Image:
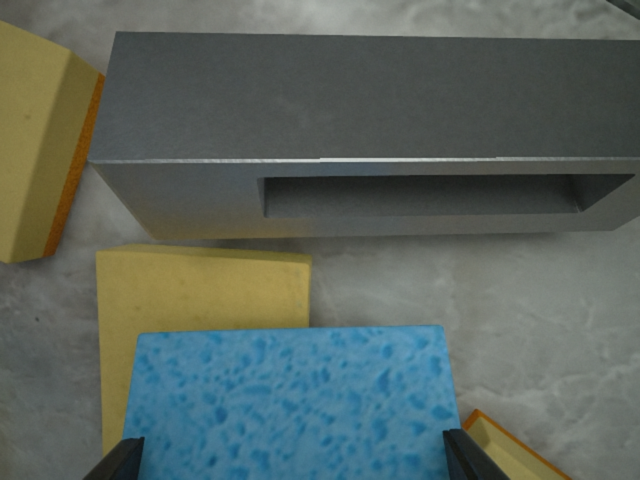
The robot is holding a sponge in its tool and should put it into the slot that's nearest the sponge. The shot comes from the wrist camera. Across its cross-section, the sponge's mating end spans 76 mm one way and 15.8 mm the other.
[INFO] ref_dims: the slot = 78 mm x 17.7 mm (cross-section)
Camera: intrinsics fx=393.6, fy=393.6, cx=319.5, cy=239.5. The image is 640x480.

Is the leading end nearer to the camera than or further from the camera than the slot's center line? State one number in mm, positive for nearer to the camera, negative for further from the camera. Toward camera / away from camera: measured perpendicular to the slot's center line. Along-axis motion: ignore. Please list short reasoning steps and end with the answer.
Leading end at (294, 329), slot at (439, 197)
Gap along the axis ≈ 21.4 mm
Pushed straight in, it lands at (292, 254)
Its miss has a component of 42.8 px further from the camera
Scale that way ≈ 1.65 px/mm
Offset = 42.8 / 1.65 = 25.9 mm
Answer: -25.9

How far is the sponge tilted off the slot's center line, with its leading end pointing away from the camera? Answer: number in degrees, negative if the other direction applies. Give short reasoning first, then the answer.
Leading end at (294, 329)
30 mm back along its center line: (295, 457)
If it were straight, that would be at (297, 457)
The difference has a component of 0.1 px nearer to the camera
At about 0.89 px/mm, that's 0.1 / 0.89 = 0.1 mm
Its rear end leans asin(0.1 / 30) = 0° that way
Answer: 0

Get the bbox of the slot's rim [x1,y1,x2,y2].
[255, 173, 638, 218]

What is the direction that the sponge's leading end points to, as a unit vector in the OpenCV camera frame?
[-0.04, -0.91, 0.40]

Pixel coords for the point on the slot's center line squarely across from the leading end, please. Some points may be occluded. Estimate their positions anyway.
(457, 292)

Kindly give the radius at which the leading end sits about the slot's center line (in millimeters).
45.6
